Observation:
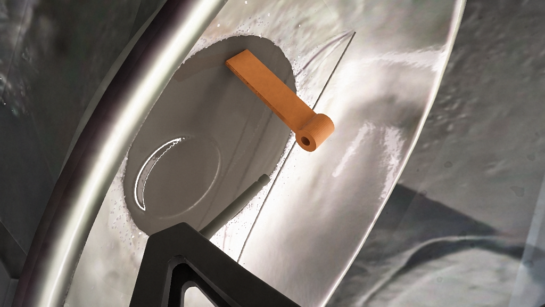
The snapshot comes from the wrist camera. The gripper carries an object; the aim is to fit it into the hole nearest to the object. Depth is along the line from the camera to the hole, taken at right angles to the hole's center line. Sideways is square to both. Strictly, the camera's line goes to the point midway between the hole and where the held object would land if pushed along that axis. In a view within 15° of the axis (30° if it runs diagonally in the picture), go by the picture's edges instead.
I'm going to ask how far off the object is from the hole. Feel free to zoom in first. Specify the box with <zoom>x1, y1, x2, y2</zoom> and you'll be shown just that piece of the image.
<zoom>210, 110, 350, 250</zoom>
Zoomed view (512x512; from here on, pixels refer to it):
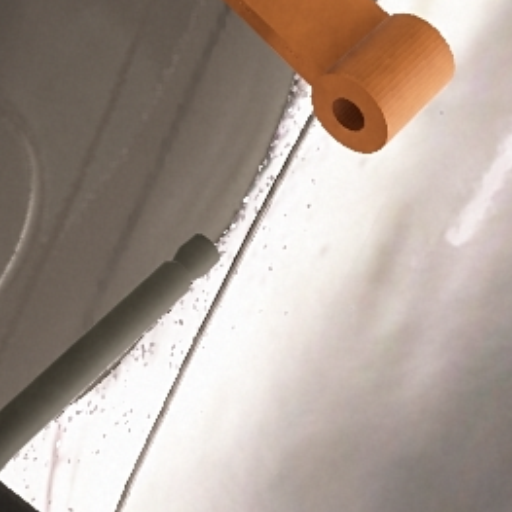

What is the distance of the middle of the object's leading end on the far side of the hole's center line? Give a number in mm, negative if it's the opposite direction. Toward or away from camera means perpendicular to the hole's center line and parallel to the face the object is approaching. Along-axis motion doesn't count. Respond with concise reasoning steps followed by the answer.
Leading end at [206, 248], hole at [348, 114]
Gap along the axis ≈ 35.0 mm
Pushed straight in, it lands at [363, 102]
Its miss has a component of 19.3 px towards the camera
Scale that way ≈ 4.14 px/mm
Offset = 19.3 / 4.14 = 4.7 mm
Answer: -4.7
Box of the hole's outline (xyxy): [332, 97, 364, 131]
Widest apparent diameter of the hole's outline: 40 px
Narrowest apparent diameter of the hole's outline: 24 px
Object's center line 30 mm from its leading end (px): [36, 405]
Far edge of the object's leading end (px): [200, 254]
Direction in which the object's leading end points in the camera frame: [0.64, -0.56, 0.52]
